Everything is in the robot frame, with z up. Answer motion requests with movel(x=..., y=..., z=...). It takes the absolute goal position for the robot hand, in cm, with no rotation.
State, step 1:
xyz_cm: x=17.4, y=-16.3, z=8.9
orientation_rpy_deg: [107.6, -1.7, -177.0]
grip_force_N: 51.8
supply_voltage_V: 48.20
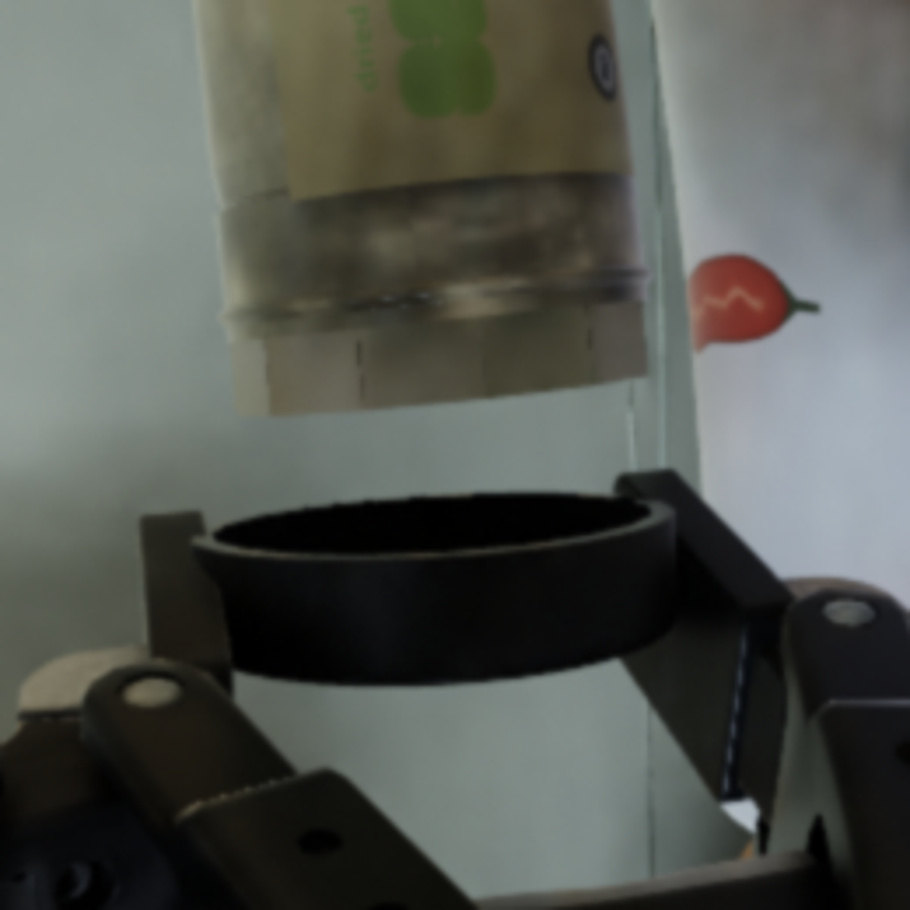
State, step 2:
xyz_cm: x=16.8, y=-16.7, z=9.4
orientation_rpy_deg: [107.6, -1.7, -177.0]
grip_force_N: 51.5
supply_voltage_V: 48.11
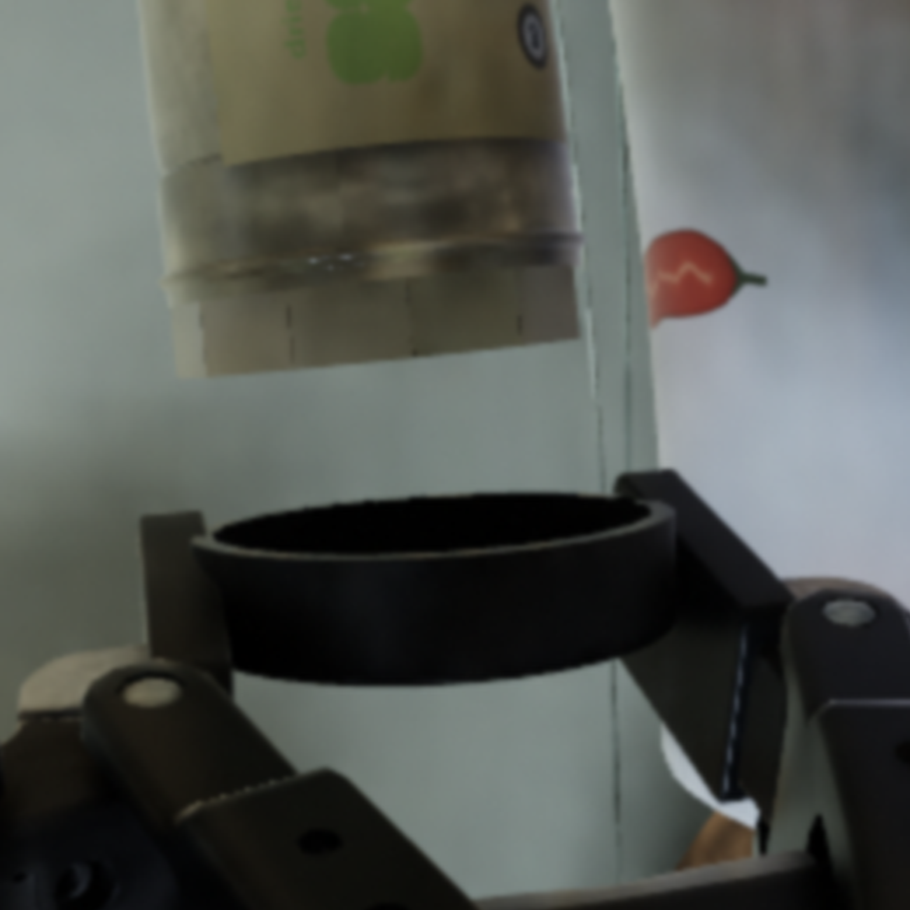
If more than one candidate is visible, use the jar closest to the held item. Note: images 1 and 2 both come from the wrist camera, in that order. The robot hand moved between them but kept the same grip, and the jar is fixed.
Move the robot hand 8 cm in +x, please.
movel(x=24.8, y=-16.7, z=9.4)
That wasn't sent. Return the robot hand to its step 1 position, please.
movel(x=17.4, y=-16.3, z=8.9)
